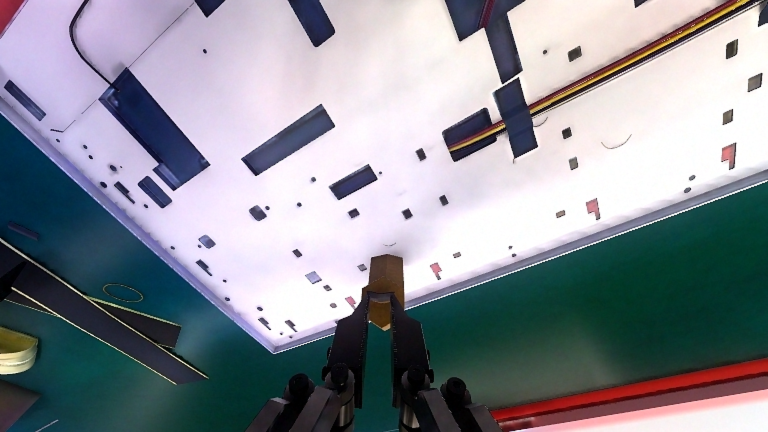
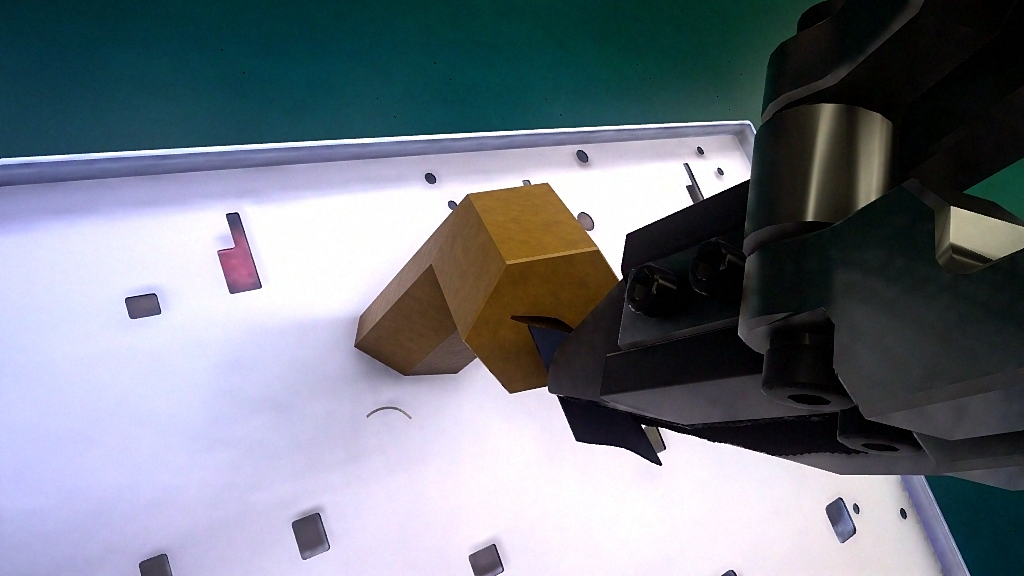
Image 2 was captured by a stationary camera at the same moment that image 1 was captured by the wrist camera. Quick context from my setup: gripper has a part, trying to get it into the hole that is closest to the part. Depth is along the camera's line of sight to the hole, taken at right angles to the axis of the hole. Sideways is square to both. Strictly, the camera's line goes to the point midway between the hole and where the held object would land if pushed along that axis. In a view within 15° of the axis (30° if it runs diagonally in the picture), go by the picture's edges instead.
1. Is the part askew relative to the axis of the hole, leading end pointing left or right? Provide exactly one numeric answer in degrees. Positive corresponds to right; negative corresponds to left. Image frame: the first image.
-5.9
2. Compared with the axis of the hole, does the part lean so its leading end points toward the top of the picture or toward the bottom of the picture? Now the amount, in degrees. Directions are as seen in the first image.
0.9° up
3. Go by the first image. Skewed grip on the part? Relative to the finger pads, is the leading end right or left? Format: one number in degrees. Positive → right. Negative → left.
-0.7
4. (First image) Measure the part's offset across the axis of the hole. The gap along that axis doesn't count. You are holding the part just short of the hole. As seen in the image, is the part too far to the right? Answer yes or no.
No
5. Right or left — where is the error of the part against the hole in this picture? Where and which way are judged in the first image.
Left
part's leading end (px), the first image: (379, 300)
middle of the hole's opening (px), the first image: (382, 301)
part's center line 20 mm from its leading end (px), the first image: (380, 295)
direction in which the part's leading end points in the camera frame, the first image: [-0.03, 0.43, 0.90]
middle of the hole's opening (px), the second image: (552, 324)
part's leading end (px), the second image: (565, 335)
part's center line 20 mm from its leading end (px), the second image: (598, 402)
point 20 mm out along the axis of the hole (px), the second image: (592, 393)
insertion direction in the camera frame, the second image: [-0.28, -0.51, 0.81]
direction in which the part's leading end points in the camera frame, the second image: [-0.20, -0.47, 0.86]
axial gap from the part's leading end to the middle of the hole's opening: 0.32 cm
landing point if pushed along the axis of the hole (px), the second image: (560, 325)
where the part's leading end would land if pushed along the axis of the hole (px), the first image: (380, 301)
